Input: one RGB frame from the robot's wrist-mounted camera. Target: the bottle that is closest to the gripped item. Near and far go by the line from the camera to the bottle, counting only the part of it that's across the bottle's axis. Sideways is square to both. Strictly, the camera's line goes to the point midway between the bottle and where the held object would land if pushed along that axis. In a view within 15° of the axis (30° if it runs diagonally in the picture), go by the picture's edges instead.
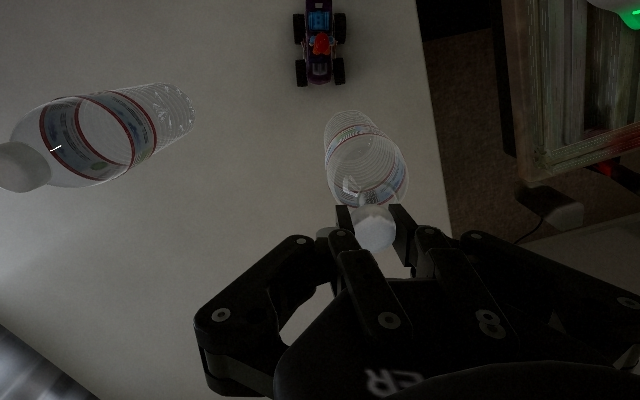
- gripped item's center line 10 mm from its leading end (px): (372, 233)
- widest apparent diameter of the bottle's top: 37 px
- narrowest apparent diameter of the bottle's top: 31 px
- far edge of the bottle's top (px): (386, 222)
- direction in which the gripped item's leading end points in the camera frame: [-0.03, -0.47, 0.88]
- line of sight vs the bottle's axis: 32°
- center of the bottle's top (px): (381, 208)
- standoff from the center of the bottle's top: 8 mm
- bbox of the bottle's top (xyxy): [363, 191, 399, 223]
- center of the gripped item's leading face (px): (369, 224)
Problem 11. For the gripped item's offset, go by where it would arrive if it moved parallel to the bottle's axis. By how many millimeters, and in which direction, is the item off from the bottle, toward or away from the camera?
2 mm away from the camera
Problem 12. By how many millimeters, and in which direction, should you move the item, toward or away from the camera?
2 mm toward the camera
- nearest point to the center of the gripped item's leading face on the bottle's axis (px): (384, 215)
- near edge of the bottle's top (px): (375, 193)
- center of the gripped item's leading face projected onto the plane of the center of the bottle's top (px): (366, 217)
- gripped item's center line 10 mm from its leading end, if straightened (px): (372, 233)
